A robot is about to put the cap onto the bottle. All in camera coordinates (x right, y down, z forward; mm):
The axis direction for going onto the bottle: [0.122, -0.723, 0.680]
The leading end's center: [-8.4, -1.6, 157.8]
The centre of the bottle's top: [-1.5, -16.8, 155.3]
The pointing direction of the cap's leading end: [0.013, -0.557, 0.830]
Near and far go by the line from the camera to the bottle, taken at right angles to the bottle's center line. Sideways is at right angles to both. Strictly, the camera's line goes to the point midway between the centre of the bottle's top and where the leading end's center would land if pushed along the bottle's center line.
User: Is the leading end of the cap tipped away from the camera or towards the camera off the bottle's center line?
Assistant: away
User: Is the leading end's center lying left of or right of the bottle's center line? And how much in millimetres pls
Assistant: 3.5 mm left
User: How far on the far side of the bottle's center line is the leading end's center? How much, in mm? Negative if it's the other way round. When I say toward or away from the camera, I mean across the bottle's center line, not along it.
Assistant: 13.0
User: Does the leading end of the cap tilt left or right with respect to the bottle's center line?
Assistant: left
